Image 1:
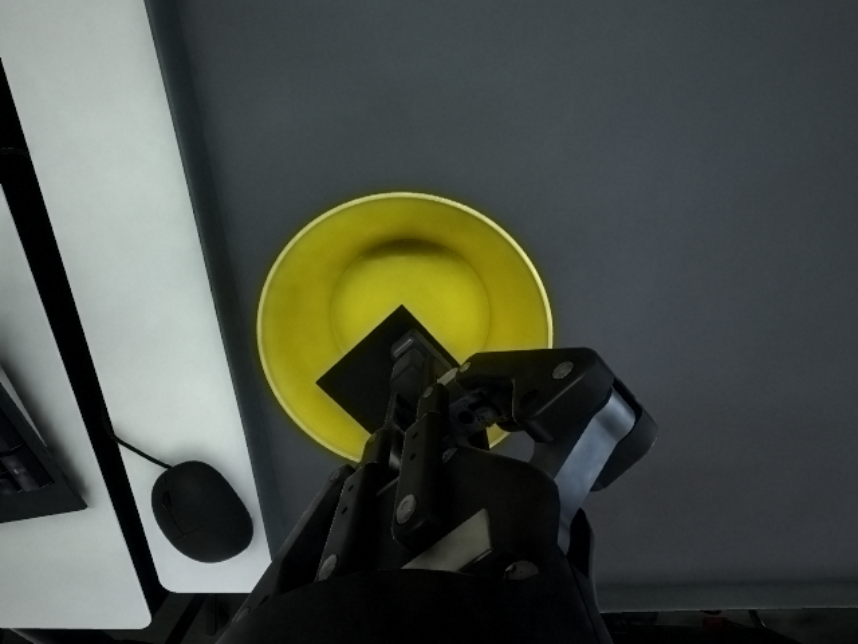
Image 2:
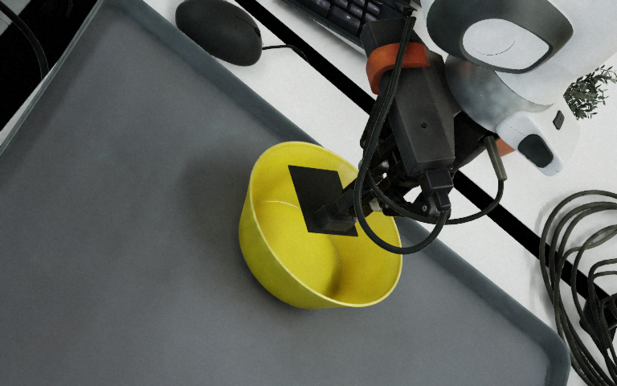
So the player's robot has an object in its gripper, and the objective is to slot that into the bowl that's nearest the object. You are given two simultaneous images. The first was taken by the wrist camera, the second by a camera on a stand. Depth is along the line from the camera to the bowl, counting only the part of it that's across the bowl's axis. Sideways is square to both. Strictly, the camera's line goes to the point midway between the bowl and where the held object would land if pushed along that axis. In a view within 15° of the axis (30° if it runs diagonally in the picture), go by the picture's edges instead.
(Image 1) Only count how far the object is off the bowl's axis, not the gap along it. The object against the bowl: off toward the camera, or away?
away
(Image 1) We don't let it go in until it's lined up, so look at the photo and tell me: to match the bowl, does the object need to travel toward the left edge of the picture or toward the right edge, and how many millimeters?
Toward the right edge, 1.7 mm
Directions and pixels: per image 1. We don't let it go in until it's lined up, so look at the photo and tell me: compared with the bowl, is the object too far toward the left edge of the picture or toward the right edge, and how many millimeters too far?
Toward the left edge, 1.7 mm
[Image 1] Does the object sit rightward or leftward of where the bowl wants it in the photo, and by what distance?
Leftward, 1.7 mm
